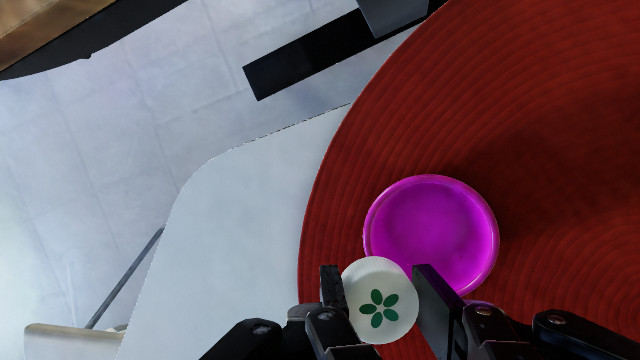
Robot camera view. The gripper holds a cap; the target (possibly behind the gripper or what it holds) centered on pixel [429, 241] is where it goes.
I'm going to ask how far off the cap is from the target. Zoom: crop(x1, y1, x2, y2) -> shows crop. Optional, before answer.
crop(180, 10, 530, 360)
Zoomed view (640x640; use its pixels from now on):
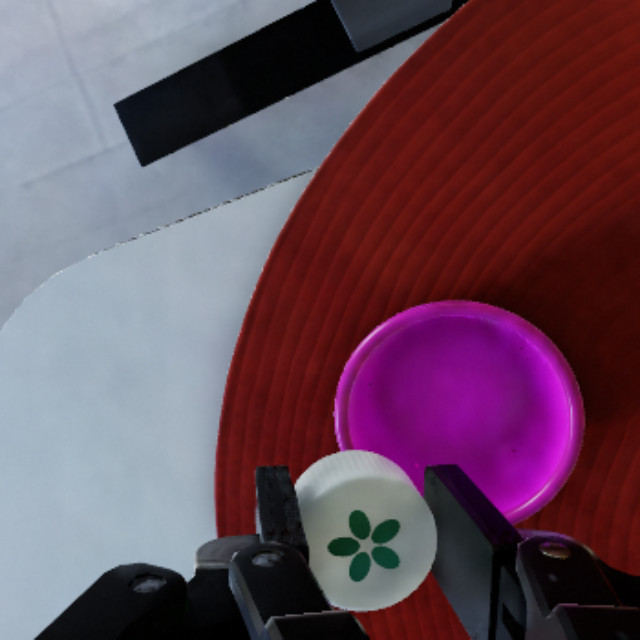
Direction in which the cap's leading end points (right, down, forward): [-0.07, -0.15, 0.99]
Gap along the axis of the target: 26 mm
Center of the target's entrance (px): (455, 422)
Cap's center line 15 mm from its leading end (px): (365, 543)
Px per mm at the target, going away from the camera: 3.9
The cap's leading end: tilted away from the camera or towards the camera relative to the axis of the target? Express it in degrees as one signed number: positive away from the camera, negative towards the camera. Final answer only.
2
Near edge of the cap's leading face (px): (354, 448)
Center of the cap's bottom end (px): (351, 513)
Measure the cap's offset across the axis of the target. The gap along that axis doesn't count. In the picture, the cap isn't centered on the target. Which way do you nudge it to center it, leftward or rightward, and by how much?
Rightward, 22 mm
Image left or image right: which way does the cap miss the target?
Image left
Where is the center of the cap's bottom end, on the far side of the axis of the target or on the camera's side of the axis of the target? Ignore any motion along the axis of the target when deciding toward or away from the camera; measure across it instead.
Far side
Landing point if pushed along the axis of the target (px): (360, 470)
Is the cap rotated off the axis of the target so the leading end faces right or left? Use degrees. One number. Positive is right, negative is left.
-16
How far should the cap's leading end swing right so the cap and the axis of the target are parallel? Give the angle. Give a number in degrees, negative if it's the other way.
16
